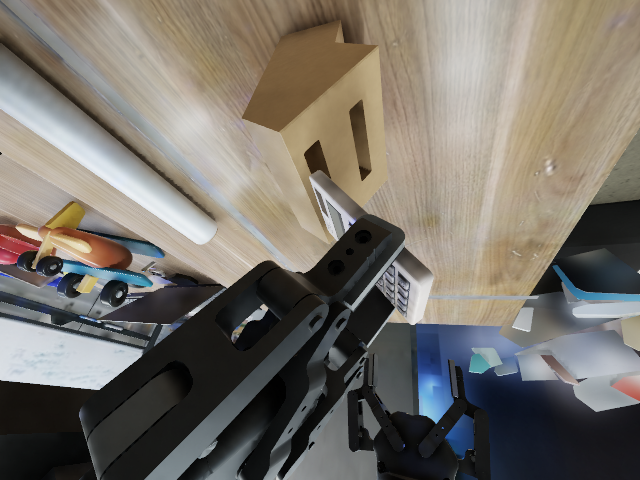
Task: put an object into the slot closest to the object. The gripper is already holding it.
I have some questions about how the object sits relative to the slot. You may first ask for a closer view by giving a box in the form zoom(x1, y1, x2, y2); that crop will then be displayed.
zoom(200, 60, 500, 360)
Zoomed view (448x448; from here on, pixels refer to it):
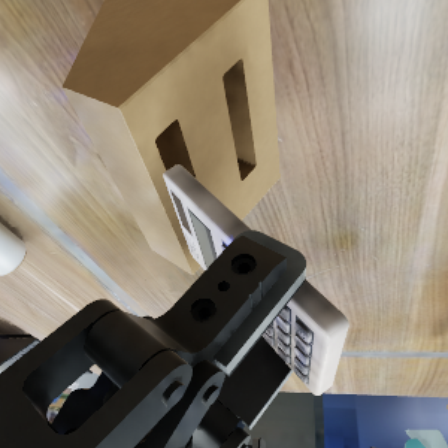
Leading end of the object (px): (185, 213)
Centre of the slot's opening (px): (185, 184)
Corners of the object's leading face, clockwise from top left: (160, 171), (177, 161), (203, 246), (190, 254)
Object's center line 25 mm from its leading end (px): (217, 248)
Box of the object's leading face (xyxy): [160, 161, 203, 254]
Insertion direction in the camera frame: [-0.71, -0.46, 0.53]
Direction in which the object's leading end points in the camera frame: [-0.51, -0.64, 0.58]
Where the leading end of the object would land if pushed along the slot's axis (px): (171, 206)
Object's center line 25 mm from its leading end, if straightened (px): (230, 237)
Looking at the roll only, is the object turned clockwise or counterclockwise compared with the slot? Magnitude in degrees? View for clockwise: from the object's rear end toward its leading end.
2 deg clockwise
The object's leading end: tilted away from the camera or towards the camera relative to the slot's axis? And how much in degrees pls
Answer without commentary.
8 deg away
